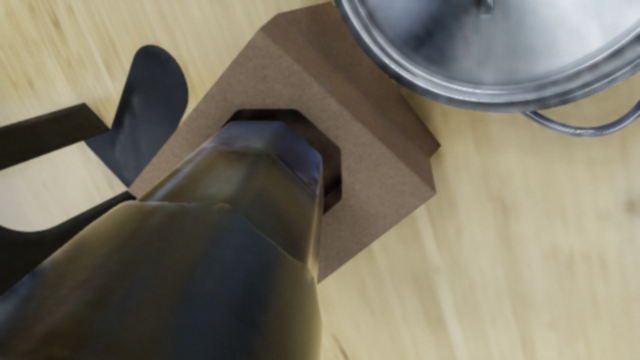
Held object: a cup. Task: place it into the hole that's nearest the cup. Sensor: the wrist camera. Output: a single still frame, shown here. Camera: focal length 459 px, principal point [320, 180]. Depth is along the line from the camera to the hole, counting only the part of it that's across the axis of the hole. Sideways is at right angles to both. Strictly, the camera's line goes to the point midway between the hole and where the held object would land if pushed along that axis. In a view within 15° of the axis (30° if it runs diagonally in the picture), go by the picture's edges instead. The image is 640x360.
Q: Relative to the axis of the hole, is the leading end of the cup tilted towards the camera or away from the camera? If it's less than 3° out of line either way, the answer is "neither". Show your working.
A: If it were straight, the cup would be seen about 32° from end-on
It's seen about 31° from end-on
Its tail end leans 32 - 31 = 1° towards the camera, so its leading end points away from the camera
Final answer: neither
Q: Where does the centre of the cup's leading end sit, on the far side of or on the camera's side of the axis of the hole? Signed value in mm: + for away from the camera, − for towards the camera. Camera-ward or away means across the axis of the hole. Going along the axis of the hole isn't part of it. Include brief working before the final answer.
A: Leading end at [263, 176], hole at [273, 173]
Gap along the axis ≈ 1.6 mm
Pushed straight in, it lands at [264, 174]
Its miss has a component of 4.8 px away from the camera
Scale that way ≈ 2.0 px/mm
Offset = 4.8 / 2.0 = 2.4 mm
Final answer: +2.4
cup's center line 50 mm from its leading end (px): [228, 245]
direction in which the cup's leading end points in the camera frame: [0.13, -0.46, 0.88]
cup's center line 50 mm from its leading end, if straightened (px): [229, 248]
